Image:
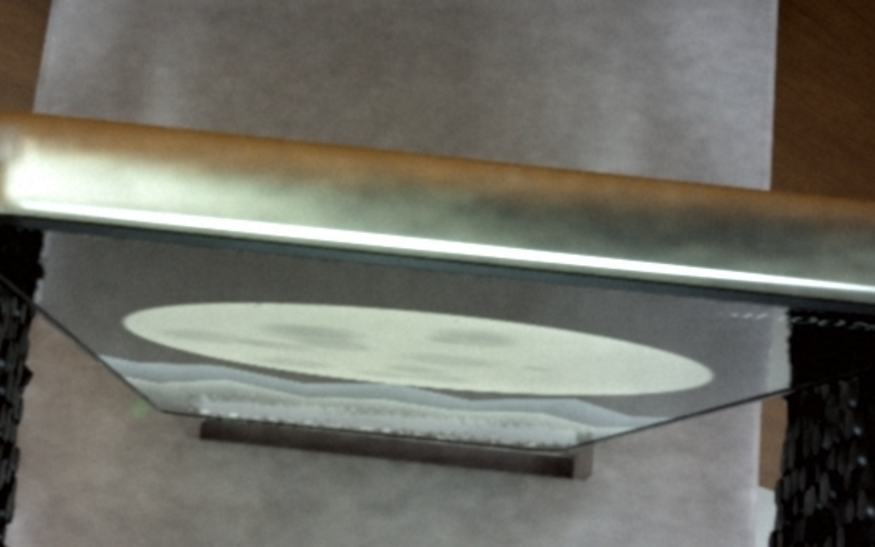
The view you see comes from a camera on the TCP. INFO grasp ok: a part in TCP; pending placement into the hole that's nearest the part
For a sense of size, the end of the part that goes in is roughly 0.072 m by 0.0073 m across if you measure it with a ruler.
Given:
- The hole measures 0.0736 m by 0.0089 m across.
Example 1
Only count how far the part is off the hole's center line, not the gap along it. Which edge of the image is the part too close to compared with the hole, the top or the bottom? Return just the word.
top

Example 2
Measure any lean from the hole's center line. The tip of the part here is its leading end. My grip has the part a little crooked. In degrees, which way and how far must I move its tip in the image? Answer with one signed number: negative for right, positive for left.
-2.6°

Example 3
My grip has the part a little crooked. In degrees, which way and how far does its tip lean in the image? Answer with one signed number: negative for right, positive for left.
2.6°

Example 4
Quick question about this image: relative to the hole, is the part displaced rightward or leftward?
It's displaced leftward.

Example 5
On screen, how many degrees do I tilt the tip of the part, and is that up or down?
8.3°, down

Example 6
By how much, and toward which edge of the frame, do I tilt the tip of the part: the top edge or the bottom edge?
8.3° toward the bottom edge

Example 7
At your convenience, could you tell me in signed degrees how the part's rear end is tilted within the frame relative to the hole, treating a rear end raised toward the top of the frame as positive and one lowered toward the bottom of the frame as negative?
-8.3°
